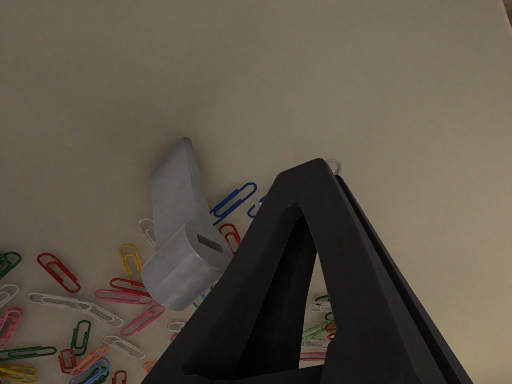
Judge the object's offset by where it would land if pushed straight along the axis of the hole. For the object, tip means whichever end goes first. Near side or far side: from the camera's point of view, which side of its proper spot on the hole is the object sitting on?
Far side

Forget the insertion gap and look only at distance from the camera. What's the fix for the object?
Move it toward the camera.

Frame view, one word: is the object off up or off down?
down

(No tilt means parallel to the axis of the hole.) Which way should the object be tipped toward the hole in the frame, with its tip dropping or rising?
dropping

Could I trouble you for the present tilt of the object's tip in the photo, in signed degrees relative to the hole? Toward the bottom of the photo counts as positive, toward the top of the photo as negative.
-12°

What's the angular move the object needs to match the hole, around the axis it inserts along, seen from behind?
8 degrees counterclockwise

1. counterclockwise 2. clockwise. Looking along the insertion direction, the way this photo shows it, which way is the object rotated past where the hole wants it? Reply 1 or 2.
2

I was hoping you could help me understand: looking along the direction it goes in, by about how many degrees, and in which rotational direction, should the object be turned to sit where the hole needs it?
8° counterclockwise
